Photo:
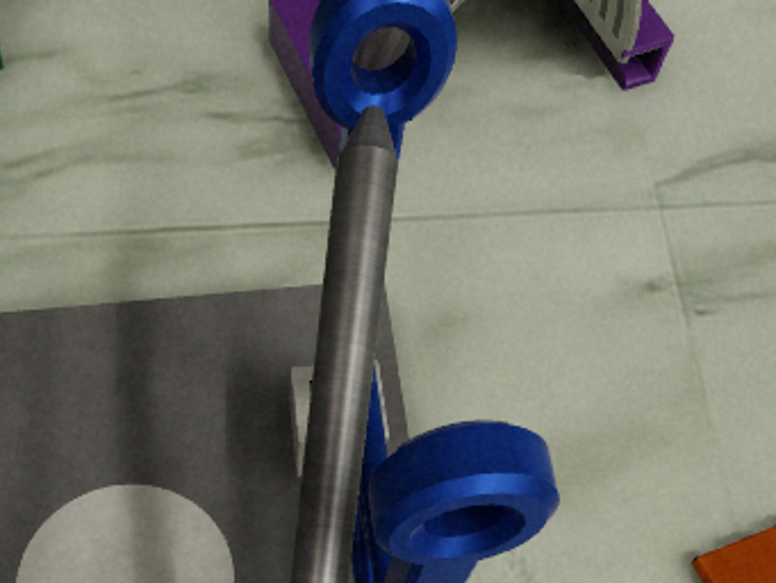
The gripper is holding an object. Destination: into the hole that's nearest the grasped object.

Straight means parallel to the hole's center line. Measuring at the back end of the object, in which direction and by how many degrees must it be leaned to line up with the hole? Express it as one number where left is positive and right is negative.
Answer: -17.2°
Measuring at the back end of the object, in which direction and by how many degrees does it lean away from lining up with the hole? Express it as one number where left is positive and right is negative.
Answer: +17.2°
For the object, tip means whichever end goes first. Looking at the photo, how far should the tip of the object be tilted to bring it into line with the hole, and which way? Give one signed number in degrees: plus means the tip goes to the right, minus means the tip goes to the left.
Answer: -17.2°
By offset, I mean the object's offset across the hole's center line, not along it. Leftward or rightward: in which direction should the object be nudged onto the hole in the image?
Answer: Rightward
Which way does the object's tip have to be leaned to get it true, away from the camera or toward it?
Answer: Away
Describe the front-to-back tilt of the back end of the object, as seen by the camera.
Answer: Leaning away from the camera
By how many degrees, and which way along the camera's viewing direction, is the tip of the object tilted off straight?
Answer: 21.9° toward the camera
